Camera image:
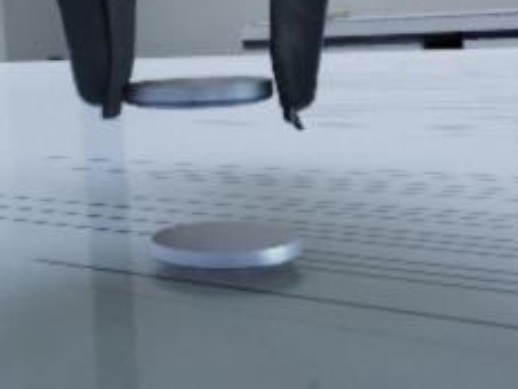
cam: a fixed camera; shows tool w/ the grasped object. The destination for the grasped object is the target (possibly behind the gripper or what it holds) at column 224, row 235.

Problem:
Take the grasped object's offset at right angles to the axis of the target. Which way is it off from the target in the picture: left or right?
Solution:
Left
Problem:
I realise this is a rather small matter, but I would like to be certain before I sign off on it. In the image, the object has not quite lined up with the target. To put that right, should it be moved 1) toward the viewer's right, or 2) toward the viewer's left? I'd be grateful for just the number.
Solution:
1
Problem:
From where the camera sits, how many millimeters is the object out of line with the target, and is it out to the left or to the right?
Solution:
2.5 mm, to the left
